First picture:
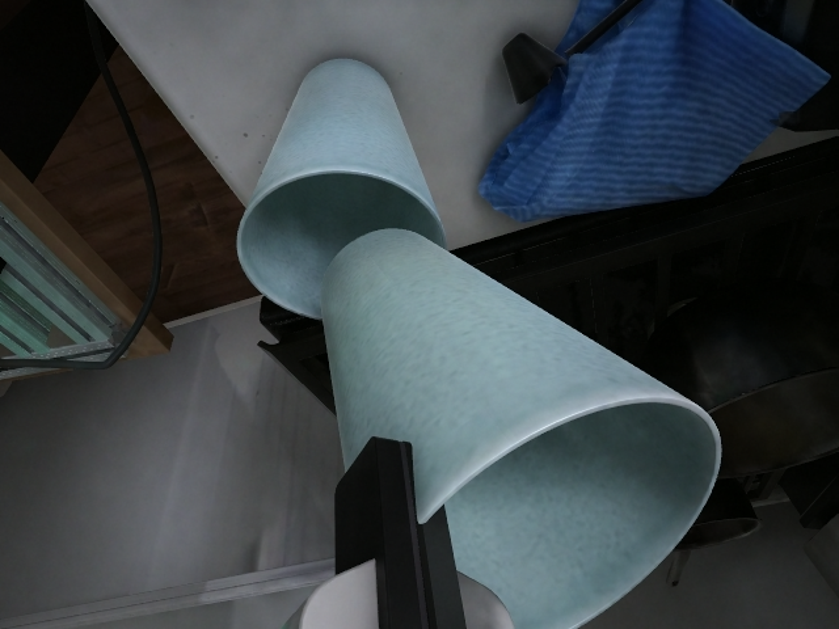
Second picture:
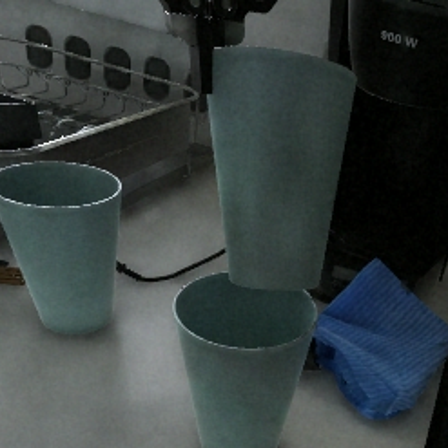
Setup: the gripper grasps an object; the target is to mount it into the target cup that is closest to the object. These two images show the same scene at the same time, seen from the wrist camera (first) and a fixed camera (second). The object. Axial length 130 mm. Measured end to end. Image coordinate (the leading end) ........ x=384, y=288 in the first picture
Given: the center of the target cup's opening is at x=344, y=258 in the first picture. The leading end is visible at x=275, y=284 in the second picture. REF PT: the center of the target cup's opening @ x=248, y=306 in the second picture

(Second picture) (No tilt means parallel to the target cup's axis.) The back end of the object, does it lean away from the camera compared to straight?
Yes
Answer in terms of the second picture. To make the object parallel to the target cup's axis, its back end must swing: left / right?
right
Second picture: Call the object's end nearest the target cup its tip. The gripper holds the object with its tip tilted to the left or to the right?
The tip is tilted to the right.
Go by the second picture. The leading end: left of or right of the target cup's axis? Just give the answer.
right
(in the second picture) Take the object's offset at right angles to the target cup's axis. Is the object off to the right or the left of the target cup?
It's off to the right.
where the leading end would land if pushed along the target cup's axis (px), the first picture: x=383, y=266
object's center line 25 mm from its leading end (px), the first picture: x=403, y=318
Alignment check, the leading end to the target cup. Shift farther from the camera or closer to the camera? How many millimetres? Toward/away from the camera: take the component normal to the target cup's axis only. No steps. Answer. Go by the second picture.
8.2 mm closer
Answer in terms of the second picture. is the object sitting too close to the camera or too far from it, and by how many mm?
too far from the camera, 8.2 mm
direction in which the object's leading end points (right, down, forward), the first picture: [-0.36, -0.50, 0.79]
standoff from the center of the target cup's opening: 13.4 mm
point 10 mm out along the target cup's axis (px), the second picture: x=249, y=293
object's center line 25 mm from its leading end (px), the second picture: x=276, y=245
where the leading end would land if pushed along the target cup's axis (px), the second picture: x=273, y=301
